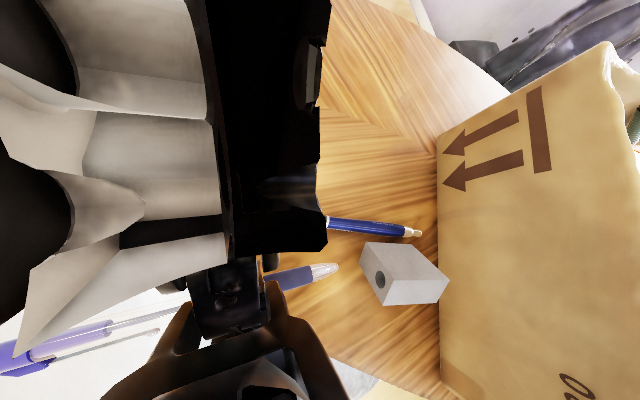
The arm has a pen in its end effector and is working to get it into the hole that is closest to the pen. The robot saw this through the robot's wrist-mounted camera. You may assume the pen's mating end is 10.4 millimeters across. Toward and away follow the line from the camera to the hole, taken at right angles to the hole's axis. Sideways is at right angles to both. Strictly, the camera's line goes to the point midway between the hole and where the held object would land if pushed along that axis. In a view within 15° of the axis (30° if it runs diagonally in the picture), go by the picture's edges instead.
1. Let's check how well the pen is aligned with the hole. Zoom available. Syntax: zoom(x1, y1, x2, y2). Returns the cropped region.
zoom(260, 200, 410, 350)
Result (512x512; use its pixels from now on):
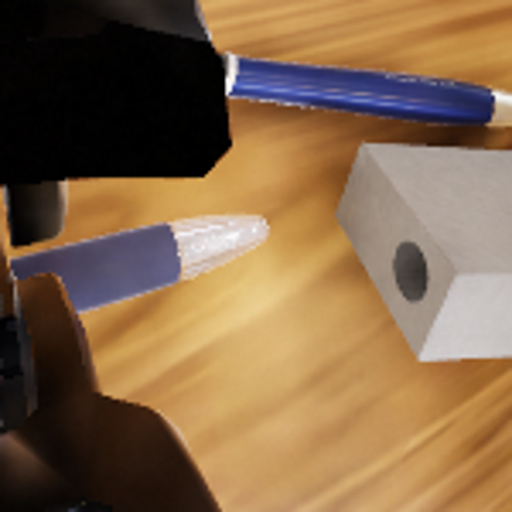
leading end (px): (263, 227)
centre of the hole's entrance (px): (410, 270)
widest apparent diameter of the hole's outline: 63 px
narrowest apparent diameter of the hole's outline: 34 px
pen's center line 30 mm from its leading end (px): (97, 271)
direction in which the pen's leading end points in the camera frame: [0.92, -0.10, 0.38]
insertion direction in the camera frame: [0.95, 0.11, 0.28]
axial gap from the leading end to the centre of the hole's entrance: 31.5 mm
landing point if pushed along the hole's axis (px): (415, 229)
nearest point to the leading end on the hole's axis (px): (257, 271)
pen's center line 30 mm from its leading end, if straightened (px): (94, 225)

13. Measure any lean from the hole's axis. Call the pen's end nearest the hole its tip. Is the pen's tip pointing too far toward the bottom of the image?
No

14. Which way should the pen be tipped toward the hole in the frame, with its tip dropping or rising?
dropping

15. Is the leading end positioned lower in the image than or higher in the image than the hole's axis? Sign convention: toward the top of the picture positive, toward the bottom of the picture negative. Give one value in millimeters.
+7.4

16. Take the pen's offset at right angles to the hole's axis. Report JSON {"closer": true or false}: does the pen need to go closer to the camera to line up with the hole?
{"closer": false}
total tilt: 13.6 degrees
